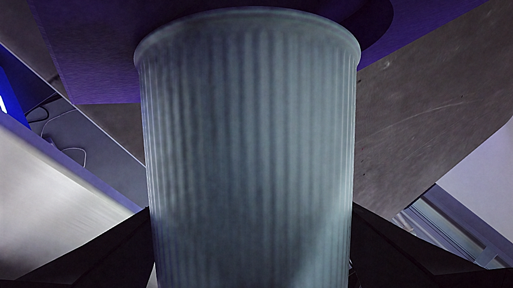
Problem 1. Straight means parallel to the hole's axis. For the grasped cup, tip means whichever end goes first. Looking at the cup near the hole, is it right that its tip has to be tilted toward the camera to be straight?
Yes
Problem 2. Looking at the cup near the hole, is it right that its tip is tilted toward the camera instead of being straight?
No
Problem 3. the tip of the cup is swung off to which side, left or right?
right
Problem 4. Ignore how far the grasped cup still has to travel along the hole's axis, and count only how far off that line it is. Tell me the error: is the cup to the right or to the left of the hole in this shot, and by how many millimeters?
To the left, 10.0 millimeters
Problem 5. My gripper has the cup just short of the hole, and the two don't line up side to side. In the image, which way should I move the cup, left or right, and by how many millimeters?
Right, 10.0 mm
